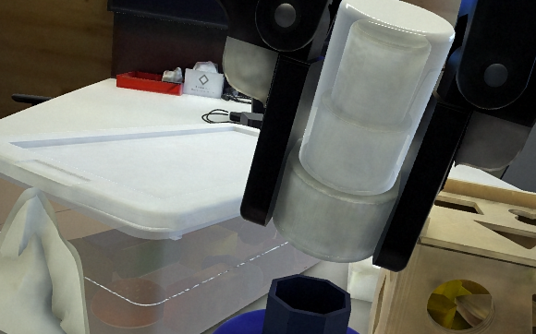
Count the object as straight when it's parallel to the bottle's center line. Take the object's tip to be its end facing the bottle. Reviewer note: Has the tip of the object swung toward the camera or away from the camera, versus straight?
The tip has swung 19° away from the camera.

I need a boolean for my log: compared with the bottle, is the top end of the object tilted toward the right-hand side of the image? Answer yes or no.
yes

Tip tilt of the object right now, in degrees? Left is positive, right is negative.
+6°

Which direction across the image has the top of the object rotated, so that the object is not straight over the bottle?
Right

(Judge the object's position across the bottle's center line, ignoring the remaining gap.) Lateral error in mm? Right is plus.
1 mm

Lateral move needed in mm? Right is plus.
-1 mm

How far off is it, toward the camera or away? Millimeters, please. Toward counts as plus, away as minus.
-1 mm

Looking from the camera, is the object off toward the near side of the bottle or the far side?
Far side

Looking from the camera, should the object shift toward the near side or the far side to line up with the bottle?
Near side
